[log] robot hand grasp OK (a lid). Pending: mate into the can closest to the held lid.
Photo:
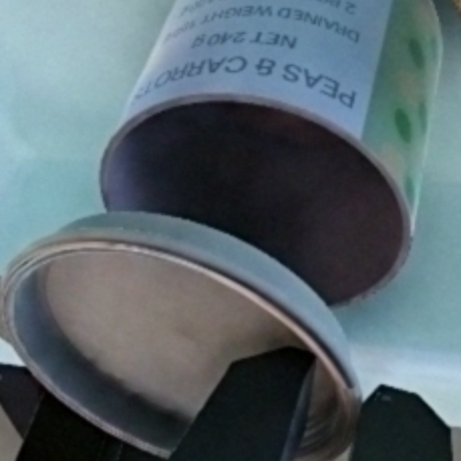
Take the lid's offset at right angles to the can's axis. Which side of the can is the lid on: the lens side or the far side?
the lens side

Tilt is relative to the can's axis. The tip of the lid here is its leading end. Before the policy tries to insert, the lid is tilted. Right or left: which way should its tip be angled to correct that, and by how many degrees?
Left, 4 degrees

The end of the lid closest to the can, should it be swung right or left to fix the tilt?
It should be swung left.

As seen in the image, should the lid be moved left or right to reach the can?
Right
